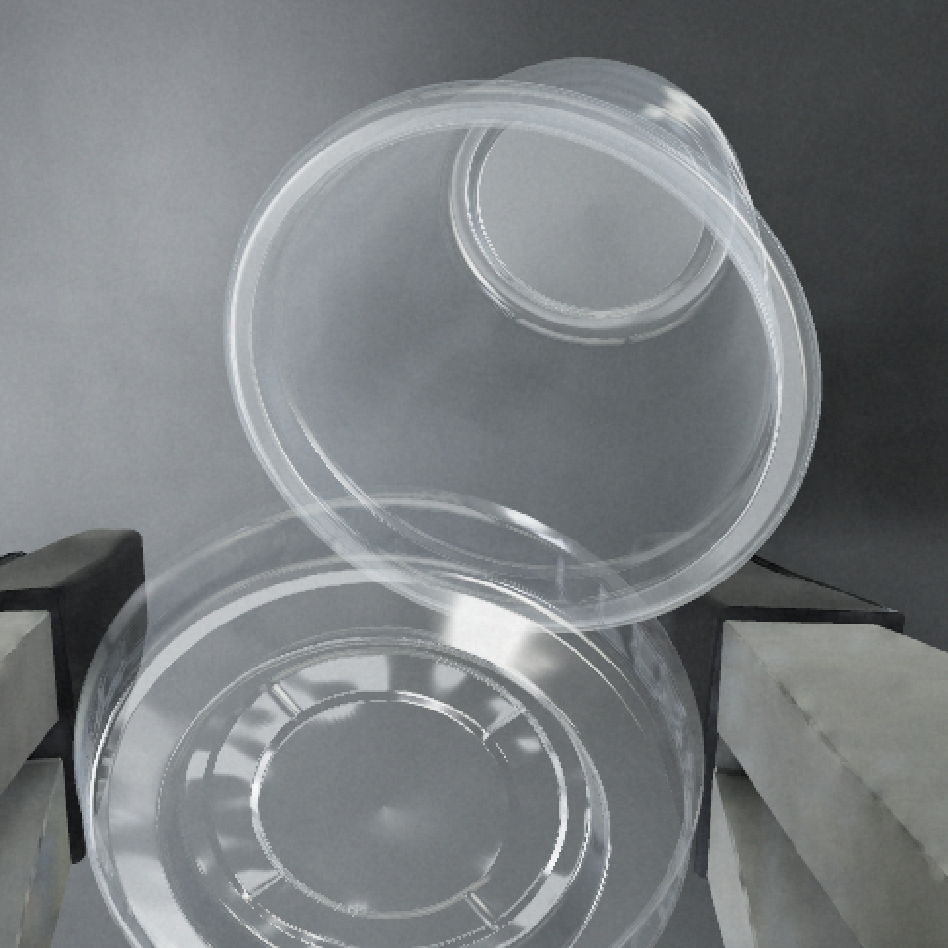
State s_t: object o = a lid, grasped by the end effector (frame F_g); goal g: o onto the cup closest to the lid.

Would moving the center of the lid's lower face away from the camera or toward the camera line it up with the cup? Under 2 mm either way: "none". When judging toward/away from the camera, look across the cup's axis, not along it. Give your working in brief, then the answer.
Leading end at x=384, y=769, cup at x=501, y=377
Gap along the axis ≈ 7.9 mm
Pushed straight on, it lands at x=412, y=706
Its miss has a component of 333.7 px away from the camera
Scale that way ≈ 10.99 px/mm
Offset = 333.7 / 10.99 = 30.4 mm
Answer: toward
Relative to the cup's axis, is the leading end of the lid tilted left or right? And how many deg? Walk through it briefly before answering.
Leading end at x=384, y=769
10 mm back along its center line: x=383, y=855
If it were straight, that would be at x=344, y=859
The difference has a component of 33.2 px right
At about 14.63 px/mm, that's 33.2 / 14.63 = 2.3 mm
Its rear end leans asin(2.3 / 10) = 13° that way, so its leading end points left
Answer: left, 13 degrees
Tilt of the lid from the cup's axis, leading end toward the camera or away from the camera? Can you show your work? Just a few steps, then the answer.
Leading end at x=384, y=769
10 mm back along its center line: x=383, y=855
If it were straight, that would be at x=344, y=859
The difference has a component of 17.3 px toward the camera
At about 10.68 px/mm, that's 17.3 / 10.68 = 1.6 mm
Its rear end leans asin(1.6 / 10) = 9° that way, so its leading end points away from the camera
Answer: away
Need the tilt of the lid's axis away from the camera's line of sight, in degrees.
35 degrees
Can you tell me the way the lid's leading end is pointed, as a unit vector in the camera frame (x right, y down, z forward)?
[0.07, -0.30, 0.95]
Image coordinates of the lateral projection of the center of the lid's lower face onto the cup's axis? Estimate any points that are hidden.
x=475, y=428
